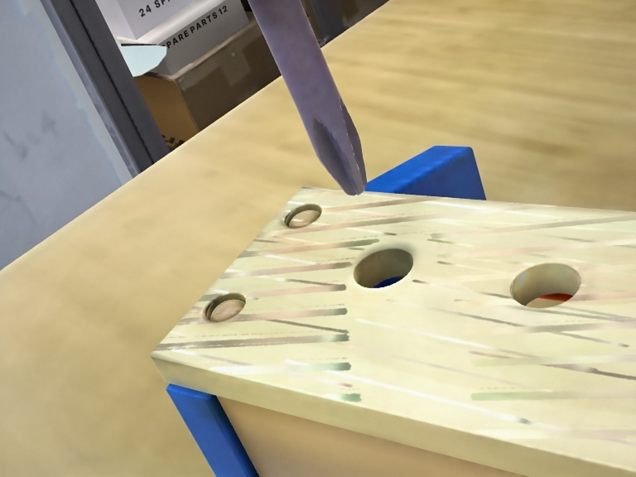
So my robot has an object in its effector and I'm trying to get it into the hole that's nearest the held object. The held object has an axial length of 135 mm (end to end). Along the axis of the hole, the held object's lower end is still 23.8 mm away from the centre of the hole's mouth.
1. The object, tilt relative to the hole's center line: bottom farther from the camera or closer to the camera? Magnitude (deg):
Farther, 1°
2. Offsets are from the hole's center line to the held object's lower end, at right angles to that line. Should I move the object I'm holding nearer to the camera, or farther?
I should move it farther.
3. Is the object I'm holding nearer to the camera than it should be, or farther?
It's nearer than it should be.
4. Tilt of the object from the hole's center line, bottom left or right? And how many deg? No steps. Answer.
Right, 3°
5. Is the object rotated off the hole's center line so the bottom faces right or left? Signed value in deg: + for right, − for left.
3
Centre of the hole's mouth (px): (383, 267)
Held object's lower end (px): (357, 190)
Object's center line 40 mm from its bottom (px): (289, 33)
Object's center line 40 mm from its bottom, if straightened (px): (299, 28)
